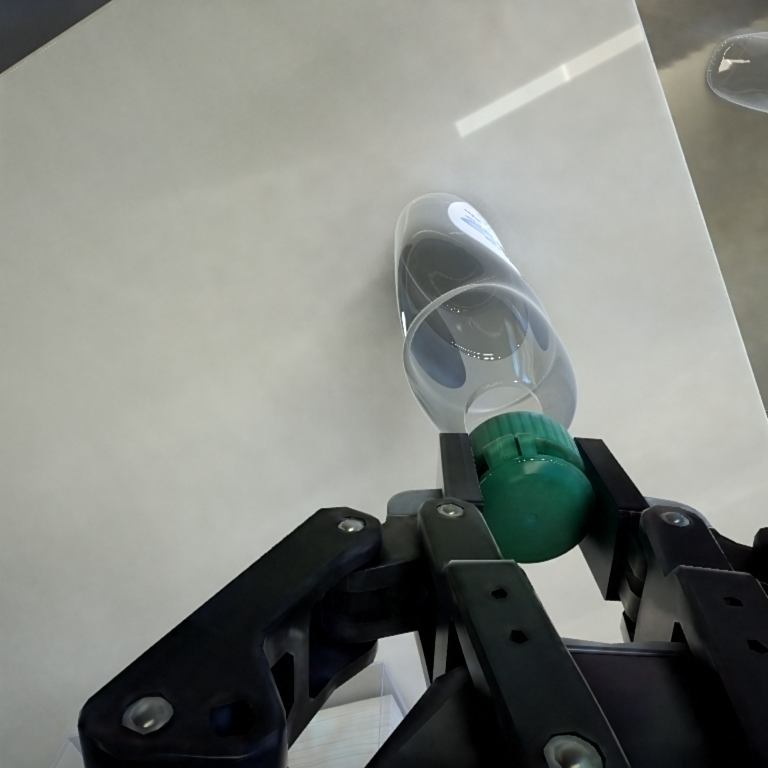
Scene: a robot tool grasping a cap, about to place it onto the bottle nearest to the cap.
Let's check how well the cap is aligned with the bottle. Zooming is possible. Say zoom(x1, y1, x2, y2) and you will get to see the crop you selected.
zoom(390, 250, 640, 500)
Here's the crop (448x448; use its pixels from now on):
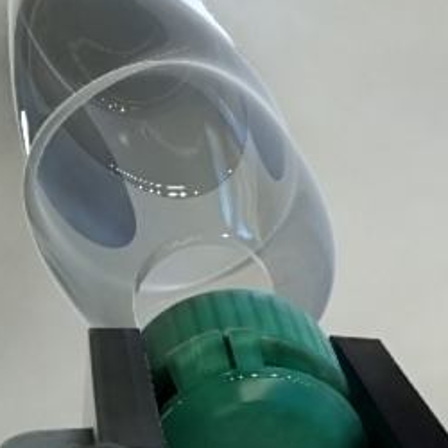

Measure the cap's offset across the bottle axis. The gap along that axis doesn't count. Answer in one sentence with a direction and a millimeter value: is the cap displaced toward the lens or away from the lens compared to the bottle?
It is displaced 6.3 mm toward the lens.

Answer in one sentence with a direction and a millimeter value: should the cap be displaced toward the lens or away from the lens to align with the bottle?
It should be displaced 6.3 mm away from the lens.

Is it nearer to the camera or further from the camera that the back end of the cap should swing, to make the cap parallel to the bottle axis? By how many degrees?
0°

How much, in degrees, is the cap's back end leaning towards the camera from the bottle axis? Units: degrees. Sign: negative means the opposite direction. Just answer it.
0

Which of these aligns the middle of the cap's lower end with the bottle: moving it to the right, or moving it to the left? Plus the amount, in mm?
Right, 0.1 mm
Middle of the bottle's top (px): [201, 296]
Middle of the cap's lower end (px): [227, 383]
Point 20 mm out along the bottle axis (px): [219, 356]
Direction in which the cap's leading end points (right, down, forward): [0.02, -0.42, 0.91]
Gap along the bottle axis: 37.8 mm
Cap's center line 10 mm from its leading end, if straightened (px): [239, 423]
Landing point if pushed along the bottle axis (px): [191, 264]
